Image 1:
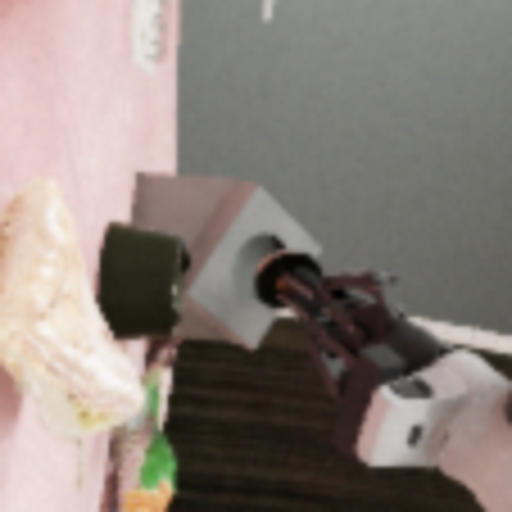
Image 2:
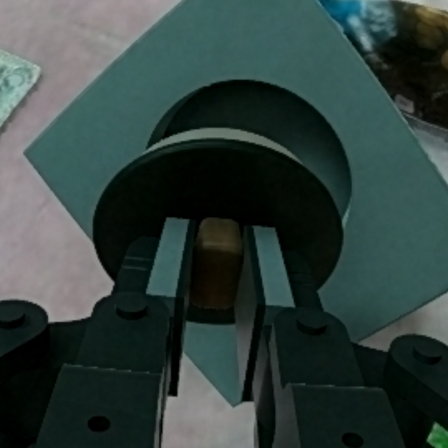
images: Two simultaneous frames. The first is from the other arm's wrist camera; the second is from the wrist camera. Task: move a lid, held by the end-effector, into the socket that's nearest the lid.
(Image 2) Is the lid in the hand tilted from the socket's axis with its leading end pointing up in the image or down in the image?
Up
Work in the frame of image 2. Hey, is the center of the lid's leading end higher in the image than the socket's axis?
Yes
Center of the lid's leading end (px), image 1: (283, 273)
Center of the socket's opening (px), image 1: (260, 267)
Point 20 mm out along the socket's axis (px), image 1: (276, 272)
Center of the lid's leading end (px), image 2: (218, 211)
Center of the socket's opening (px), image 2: (242, 188)
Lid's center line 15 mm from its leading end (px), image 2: (216, 253)
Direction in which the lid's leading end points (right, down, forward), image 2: [-0.01, -0.72, 0.70]
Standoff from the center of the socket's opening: 27 mm
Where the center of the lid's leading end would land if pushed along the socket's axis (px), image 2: (241, 184)
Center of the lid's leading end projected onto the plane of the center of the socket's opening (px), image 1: (261, 266)
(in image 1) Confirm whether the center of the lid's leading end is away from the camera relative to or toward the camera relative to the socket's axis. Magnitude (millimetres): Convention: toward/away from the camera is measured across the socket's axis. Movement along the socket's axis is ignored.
Away, 1 mm
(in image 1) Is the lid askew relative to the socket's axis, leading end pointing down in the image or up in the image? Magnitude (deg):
Up, 21.6°
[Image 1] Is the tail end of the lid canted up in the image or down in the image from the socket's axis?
Down
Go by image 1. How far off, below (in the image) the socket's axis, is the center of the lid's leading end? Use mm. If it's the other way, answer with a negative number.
-1
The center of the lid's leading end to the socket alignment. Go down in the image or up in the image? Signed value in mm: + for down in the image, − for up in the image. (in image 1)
1
